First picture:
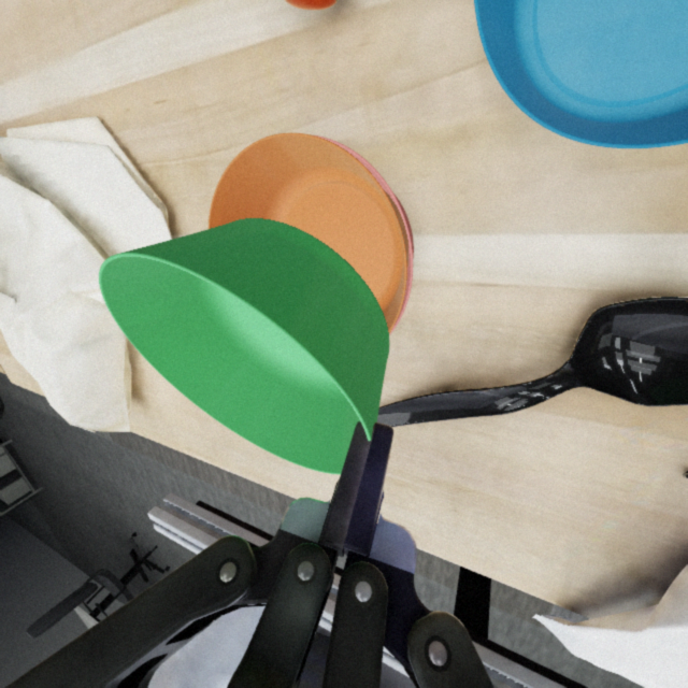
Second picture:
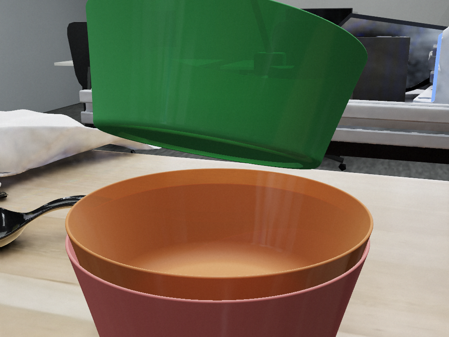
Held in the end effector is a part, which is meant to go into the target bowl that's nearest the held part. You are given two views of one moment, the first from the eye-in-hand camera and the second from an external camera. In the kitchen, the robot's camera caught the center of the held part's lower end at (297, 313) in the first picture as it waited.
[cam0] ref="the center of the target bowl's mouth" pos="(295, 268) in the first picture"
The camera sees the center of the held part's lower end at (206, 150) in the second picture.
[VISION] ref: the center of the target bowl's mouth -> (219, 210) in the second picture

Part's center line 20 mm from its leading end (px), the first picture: (273, 341)
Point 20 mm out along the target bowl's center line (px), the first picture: (272, 277)
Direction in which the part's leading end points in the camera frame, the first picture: [0.45, -0.68, 0.58]
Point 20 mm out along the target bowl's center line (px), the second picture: (219, 162)
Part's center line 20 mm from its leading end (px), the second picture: (214, 104)
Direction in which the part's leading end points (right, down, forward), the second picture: [-0.18, 0.98, -0.04]
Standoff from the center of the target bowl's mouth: 19.8 mm
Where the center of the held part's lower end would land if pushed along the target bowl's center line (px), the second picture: (206, 194)
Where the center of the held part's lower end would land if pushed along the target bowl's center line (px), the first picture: (317, 301)
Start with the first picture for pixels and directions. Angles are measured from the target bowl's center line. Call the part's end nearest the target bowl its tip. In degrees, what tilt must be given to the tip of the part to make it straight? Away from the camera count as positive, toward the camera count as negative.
+13°
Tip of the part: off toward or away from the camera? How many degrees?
Toward, 13°
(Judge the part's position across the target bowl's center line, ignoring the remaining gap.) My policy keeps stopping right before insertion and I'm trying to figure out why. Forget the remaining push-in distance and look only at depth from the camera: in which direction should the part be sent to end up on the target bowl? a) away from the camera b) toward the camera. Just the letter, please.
a
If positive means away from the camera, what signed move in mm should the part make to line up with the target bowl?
+3.5 mm
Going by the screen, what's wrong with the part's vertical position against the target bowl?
It's low
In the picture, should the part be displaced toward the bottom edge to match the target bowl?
No
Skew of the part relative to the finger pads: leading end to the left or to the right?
Right
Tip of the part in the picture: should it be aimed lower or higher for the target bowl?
lower
